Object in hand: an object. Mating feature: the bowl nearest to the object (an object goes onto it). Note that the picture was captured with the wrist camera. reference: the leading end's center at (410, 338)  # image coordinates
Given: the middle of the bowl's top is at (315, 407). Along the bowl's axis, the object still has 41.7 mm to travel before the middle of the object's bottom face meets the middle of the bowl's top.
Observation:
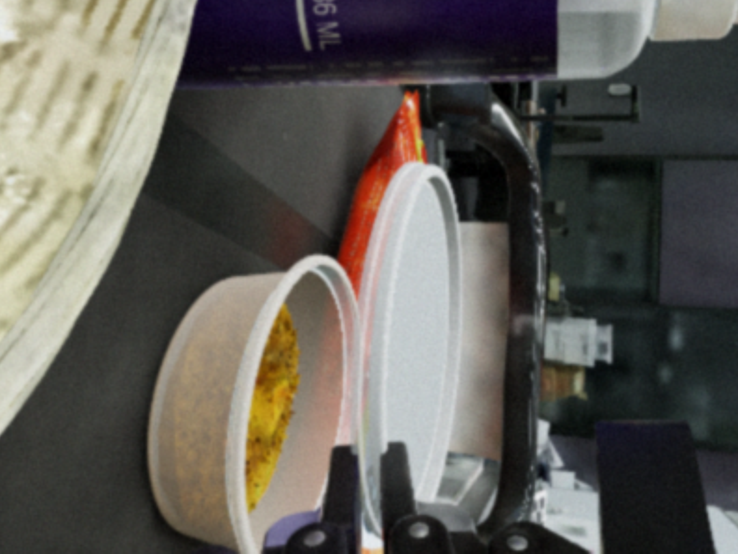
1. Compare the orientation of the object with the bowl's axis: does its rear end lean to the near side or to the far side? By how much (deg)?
near side, 0.4°
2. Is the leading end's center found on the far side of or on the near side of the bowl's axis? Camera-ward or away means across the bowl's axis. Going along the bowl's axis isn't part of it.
near side
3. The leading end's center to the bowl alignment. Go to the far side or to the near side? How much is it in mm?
far side, 26.6 mm
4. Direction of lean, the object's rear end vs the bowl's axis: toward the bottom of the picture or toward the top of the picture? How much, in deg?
down, 0.5°
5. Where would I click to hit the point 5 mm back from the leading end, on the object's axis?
(424, 339)
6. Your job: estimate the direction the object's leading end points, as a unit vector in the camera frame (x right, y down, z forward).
[-0.97, -0.02, 0.23]
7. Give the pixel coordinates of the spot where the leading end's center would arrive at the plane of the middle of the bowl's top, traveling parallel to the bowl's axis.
(298, 331)
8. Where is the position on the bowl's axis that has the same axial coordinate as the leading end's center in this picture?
(420, 417)
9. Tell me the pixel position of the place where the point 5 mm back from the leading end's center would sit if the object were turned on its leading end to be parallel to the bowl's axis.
(424, 339)
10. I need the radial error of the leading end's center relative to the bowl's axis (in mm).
37.8 mm
